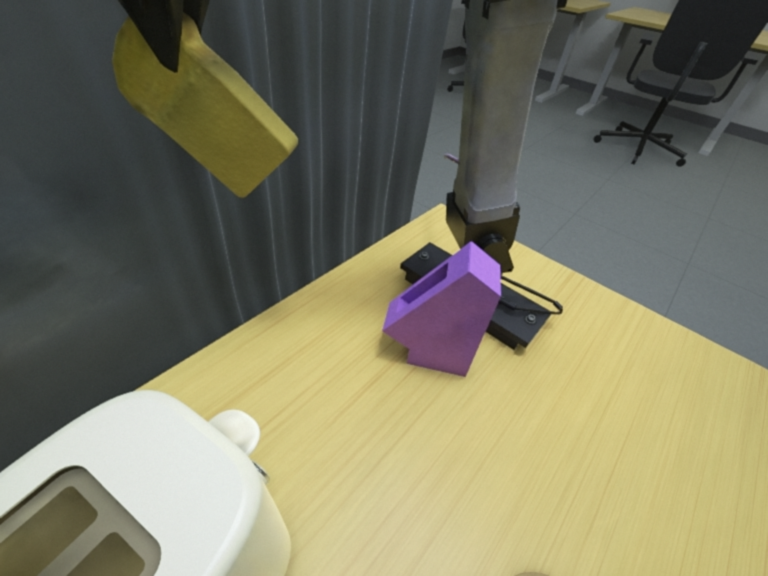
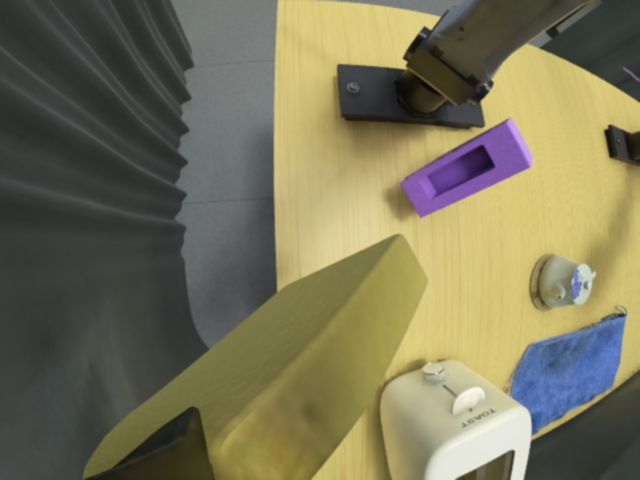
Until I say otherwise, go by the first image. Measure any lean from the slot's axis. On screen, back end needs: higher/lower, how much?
Lower, 8°
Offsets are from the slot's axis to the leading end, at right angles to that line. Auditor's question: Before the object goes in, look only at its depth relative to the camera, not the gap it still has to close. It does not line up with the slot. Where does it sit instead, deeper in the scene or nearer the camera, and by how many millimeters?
Nearer the camera, 5.3 mm
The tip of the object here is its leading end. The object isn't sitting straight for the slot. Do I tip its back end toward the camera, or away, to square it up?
Away
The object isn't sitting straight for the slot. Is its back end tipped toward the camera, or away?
Toward
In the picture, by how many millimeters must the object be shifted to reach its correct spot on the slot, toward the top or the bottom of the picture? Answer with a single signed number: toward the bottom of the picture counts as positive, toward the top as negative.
+4.9 mm
